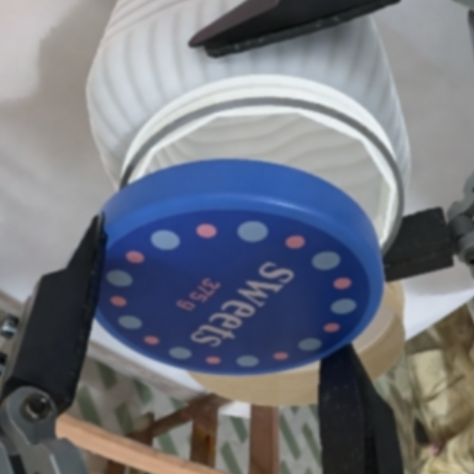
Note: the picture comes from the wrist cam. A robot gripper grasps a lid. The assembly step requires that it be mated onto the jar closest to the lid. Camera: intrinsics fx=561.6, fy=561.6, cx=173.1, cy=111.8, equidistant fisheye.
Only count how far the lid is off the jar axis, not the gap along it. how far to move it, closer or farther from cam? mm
closer, 12 mm

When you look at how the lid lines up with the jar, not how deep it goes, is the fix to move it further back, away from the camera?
No

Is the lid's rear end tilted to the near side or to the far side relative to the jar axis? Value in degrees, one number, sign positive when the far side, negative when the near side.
2

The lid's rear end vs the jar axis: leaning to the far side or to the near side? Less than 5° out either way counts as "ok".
ok

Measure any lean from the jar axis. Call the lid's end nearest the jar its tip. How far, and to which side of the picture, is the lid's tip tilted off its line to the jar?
2° to the right
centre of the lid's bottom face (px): (232, 271)
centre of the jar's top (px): (261, 223)
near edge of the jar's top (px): (260, 97)
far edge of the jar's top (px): (259, 311)
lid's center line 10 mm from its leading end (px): (230, 298)
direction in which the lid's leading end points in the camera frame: [0.11, -0.58, 0.81]
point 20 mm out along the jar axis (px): (263, 275)
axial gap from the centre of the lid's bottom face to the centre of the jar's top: 8 mm
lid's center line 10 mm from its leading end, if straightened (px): (231, 297)
